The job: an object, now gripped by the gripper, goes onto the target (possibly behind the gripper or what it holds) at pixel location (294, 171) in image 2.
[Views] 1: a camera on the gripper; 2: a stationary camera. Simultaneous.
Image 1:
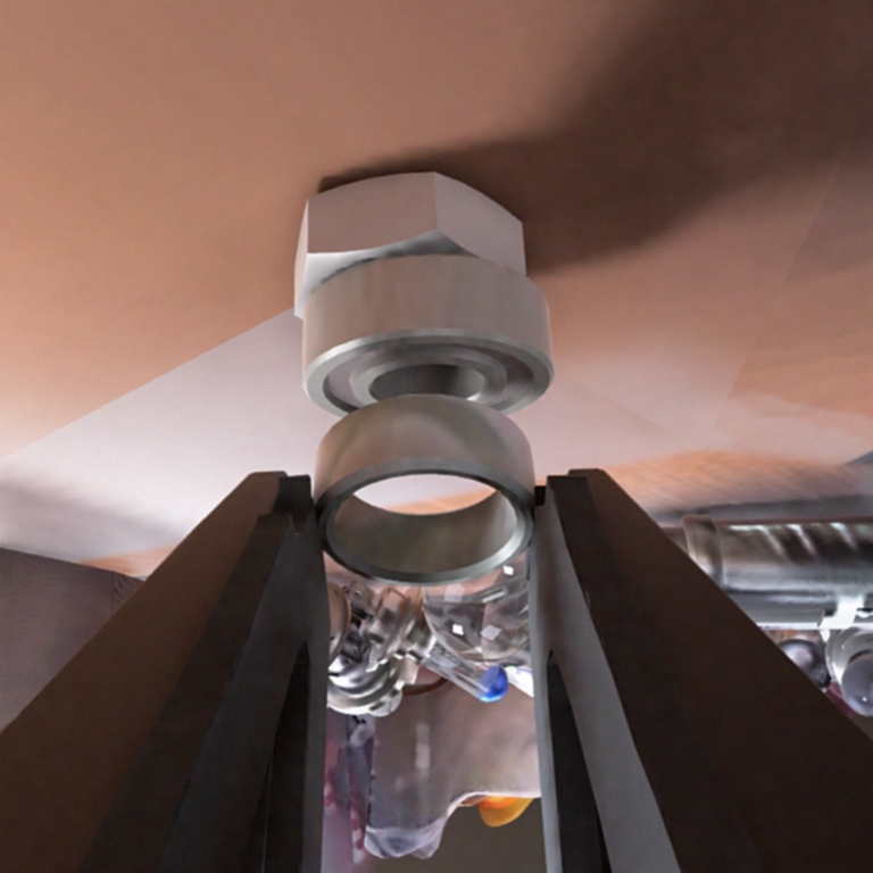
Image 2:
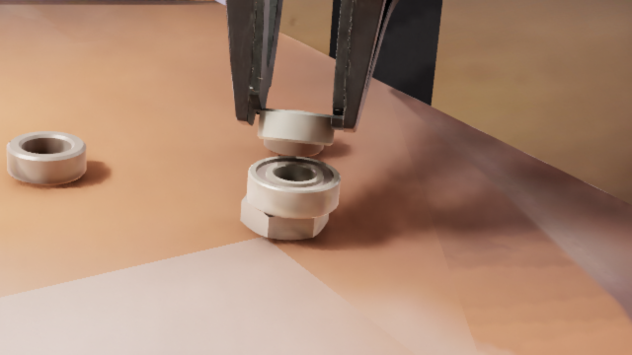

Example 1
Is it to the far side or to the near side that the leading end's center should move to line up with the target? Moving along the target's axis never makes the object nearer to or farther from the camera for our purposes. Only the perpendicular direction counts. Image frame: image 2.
near side
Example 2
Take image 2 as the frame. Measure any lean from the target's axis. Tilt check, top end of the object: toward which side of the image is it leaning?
Right
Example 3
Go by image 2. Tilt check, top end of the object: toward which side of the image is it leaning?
Right
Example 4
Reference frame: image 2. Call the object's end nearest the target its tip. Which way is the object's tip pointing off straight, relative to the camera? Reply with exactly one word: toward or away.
toward
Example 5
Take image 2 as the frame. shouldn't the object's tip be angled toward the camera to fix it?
no
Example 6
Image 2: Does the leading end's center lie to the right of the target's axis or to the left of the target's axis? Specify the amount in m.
0.000 m
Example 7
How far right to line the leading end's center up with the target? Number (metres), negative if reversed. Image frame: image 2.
0.000
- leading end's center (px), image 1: (424, 461)
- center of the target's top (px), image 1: (428, 390)
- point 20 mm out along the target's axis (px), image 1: (433, 627)
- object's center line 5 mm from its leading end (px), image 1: (425, 511)
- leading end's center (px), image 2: (295, 142)
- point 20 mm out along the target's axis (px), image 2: (299, 89)
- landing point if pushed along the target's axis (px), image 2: (293, 169)
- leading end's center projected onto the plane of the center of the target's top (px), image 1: (422, 383)
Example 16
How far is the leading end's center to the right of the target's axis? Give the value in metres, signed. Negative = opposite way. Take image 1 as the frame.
0.000
